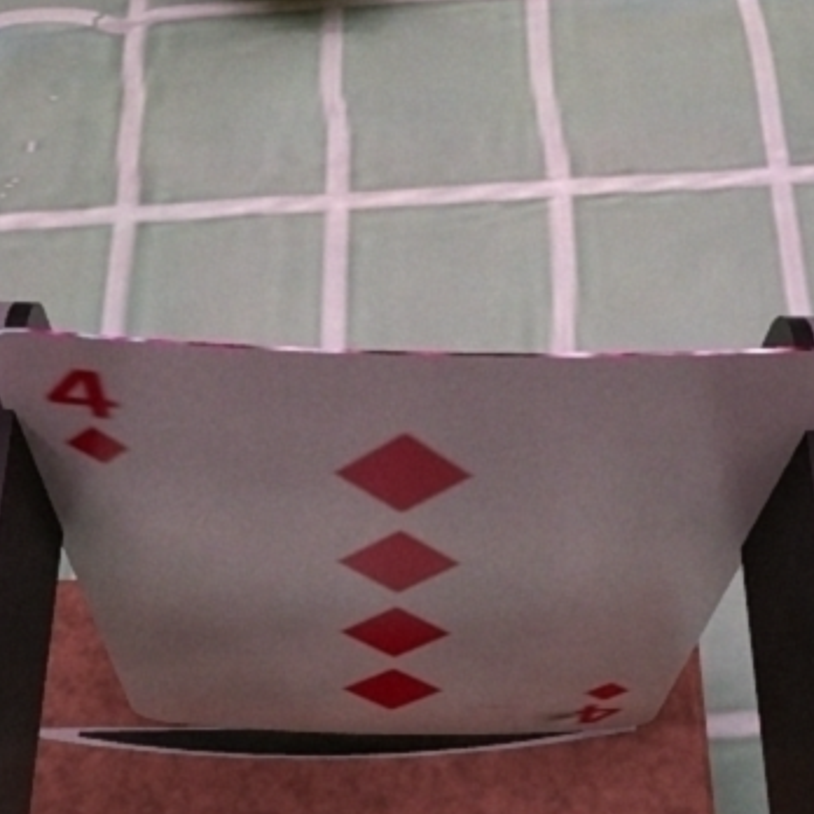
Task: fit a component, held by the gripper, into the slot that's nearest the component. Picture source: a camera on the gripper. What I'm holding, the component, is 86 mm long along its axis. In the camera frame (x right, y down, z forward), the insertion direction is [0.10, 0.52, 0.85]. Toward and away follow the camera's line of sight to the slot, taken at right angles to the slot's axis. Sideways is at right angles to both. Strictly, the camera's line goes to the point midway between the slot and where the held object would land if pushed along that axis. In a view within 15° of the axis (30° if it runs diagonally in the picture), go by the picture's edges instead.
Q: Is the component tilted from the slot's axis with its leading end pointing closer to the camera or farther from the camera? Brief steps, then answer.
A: Leading end at (393, 727)
50 mm back along its center line: (402, 558)
If it were straight, that would be at (338, 557)
The difference has a component of 23.8 px closer to the camera
At about 11.31 px/mm, that's 23.8 / 11.31 = 2.1 mm
Its upper end leans asin(2.1 / 50) = 2° that way, so its leading end points farther from the camera
So: farther
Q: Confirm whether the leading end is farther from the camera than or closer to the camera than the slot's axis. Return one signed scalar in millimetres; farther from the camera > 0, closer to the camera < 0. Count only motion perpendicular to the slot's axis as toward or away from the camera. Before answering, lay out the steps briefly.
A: Leading end at (393, 727), slot at (326, 742)
Gap along the axis ≈ 6.3 mm
Pushed straight in, it lands at (398, 743)
Its miss has a component of 29.1 px closer to the camera
Scale that way ≈ 8.75 px/mm
Offset = 29.1 / 8.75 = 3.3 mm
So: -3.3
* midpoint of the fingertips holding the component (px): (405, 394)
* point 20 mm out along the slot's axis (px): (302, 688)
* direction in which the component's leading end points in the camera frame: [0.00, 0.52, 0.85]
